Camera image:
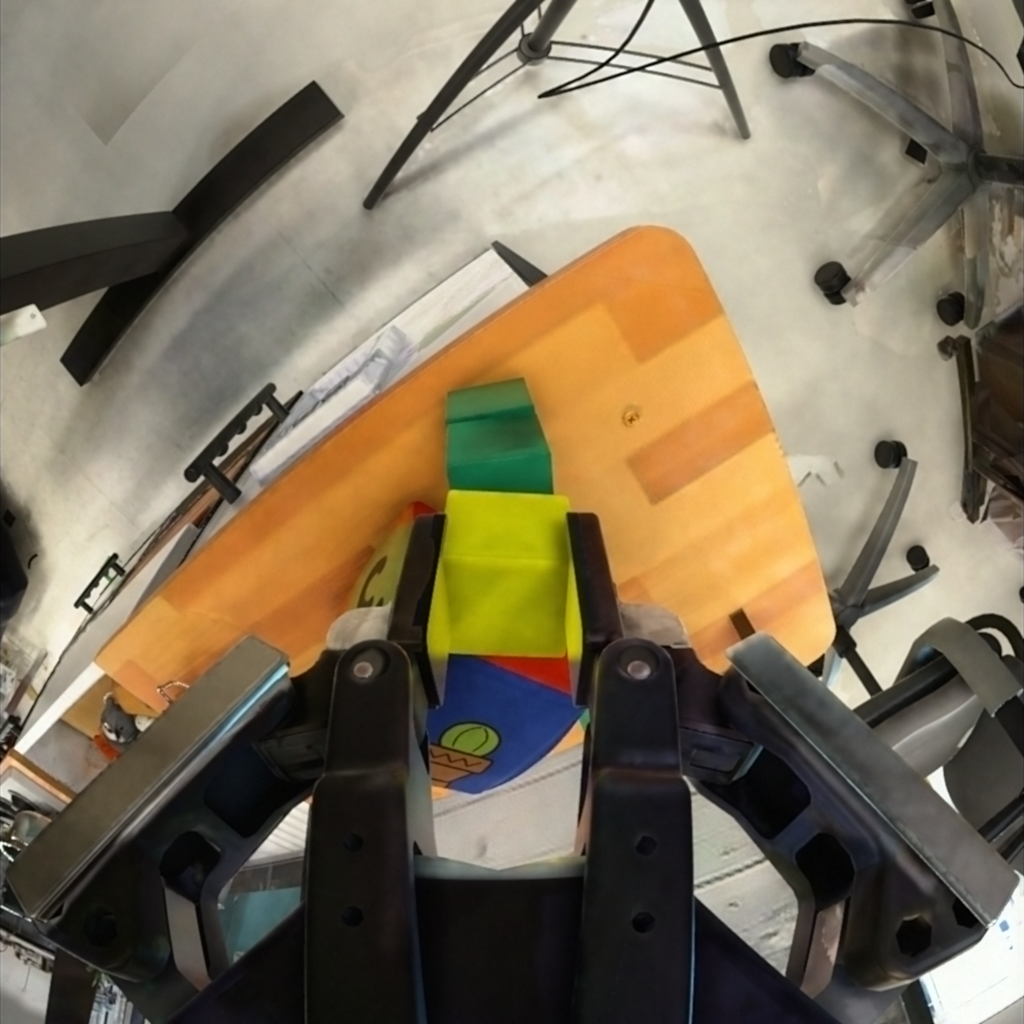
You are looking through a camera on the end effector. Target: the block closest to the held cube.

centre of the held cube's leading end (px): (506, 540)
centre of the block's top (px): (503, 504)
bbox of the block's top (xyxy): [444, 451, 557, 551]
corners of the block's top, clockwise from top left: (444, 465), (552, 451), (557, 539), (460, 551)
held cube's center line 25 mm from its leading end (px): (504, 607)
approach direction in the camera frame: [-0.09, -0.53, 0.84]
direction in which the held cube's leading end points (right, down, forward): [0.00, -0.55, 0.84]
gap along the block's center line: 18.2 mm
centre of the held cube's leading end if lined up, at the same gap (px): (509, 541)
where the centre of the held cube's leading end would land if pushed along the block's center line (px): (500, 503)
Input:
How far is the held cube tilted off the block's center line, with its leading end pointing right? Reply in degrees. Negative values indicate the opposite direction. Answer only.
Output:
5
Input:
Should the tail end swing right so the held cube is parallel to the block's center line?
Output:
yes
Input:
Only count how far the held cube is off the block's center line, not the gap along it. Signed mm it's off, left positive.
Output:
0.8 mm
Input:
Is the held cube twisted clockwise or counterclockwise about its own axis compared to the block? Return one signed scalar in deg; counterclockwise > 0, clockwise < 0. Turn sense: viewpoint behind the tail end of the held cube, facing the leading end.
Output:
-8
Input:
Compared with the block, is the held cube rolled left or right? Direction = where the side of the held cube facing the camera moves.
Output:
right
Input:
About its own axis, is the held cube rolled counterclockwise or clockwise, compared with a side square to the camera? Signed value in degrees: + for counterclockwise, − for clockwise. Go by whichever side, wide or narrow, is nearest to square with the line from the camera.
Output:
-2
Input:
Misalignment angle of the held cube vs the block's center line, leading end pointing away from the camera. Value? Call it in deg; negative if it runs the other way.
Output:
0
